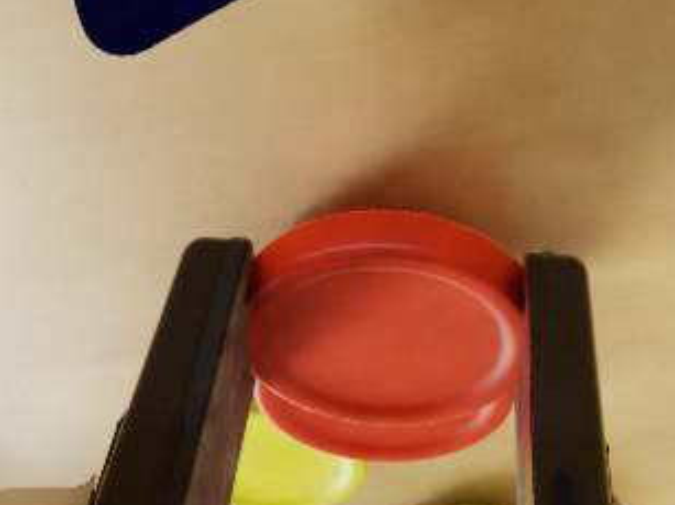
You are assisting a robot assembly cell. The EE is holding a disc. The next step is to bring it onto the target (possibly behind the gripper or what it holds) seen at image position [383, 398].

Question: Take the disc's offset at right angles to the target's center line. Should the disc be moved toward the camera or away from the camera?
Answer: away from the camera

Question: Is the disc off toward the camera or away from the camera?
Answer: toward the camera

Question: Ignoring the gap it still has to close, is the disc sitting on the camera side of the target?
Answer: Yes
